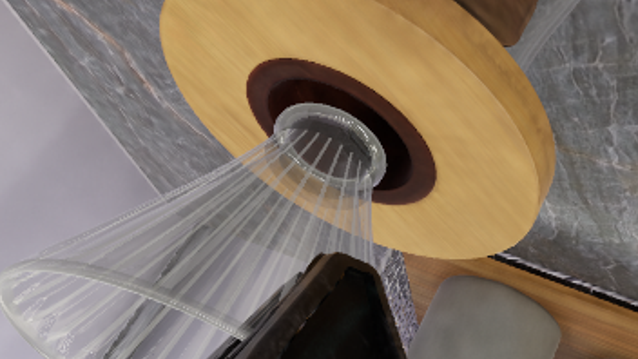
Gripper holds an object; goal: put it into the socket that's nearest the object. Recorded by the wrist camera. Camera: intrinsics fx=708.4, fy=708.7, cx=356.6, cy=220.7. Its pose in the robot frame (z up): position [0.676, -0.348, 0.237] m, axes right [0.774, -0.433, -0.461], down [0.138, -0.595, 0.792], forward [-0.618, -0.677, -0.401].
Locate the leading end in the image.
(331, 146)
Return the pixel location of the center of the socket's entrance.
(338, 138)
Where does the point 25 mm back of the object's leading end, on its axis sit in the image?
(295, 213)
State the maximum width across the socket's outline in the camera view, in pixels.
163
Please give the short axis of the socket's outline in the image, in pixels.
78
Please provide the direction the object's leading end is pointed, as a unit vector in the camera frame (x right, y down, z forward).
[0.36, -0.76, 0.54]
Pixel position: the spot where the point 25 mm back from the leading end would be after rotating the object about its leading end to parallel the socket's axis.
(286, 216)
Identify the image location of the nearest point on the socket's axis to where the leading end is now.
(329, 152)
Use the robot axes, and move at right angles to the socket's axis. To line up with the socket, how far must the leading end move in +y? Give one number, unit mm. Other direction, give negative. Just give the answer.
-2.8
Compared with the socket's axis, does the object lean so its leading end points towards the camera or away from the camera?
Away
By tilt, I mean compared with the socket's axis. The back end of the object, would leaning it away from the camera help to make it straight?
Yes
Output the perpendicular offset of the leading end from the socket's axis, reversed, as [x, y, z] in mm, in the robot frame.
[-2.4, -2.8, 0.0]
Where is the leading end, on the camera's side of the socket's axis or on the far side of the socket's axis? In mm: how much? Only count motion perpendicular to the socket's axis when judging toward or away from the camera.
3.7 mm to the camera's side
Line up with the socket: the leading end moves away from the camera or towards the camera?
Away
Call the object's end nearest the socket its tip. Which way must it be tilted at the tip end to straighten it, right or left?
right
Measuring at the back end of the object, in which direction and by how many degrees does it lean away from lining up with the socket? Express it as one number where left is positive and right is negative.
-3°
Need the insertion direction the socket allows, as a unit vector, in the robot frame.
[0.00, 0.00, -1.00]
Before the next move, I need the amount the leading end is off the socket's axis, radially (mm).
3.7
